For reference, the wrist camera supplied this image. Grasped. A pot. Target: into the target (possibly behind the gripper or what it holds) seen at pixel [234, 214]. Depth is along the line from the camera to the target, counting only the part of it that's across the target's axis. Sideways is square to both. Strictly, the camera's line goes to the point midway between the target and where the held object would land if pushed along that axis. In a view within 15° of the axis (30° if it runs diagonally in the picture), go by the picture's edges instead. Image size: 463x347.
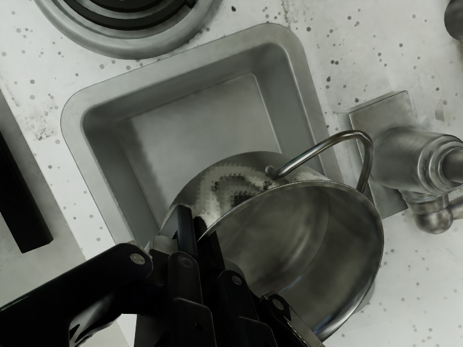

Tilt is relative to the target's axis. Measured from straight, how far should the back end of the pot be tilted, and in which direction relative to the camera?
20°, toward the camera
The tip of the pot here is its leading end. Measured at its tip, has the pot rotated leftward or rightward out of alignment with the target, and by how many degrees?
Leftward, 4°
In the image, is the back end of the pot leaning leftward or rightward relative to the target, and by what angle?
Rightward, 4°
